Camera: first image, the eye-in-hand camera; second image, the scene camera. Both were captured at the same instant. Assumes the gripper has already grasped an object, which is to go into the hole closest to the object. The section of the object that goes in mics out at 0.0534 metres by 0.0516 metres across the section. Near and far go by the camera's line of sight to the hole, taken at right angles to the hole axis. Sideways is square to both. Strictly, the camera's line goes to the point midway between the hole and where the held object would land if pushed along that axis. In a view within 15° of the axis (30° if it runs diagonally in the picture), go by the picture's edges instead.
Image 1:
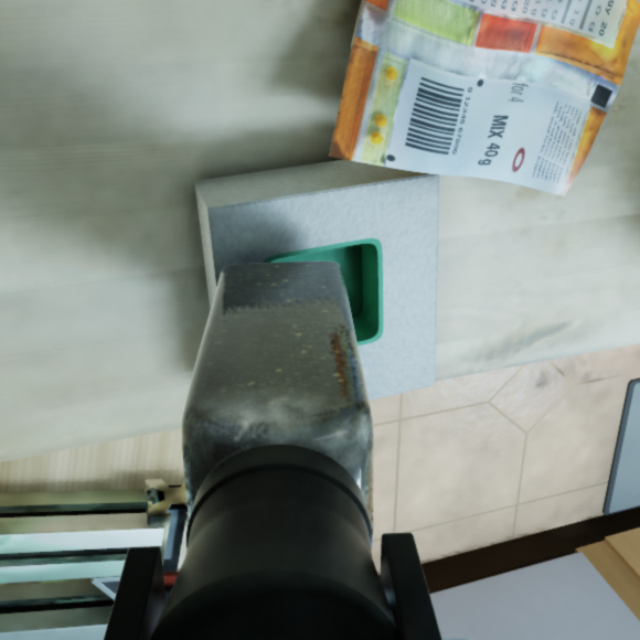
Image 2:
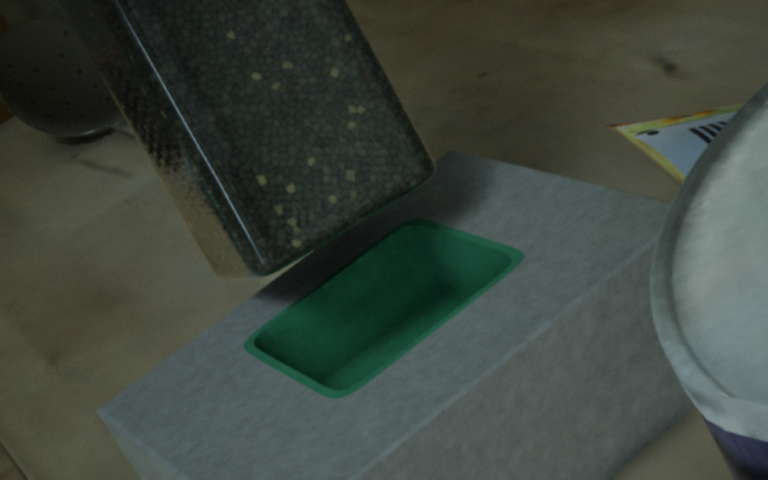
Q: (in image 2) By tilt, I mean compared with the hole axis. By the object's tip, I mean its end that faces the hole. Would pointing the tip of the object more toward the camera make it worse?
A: Yes
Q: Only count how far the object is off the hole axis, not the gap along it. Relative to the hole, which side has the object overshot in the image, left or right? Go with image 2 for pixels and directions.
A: Left
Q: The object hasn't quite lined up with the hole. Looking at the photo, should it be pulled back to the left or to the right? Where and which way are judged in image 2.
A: It should be pulled back to the right.
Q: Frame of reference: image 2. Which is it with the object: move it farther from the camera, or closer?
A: Move it closer to the camera, 23.7 mm.
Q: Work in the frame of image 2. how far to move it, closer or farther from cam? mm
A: closer, 23.7 mm
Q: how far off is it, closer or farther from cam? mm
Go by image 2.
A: farther, 23.7 mm
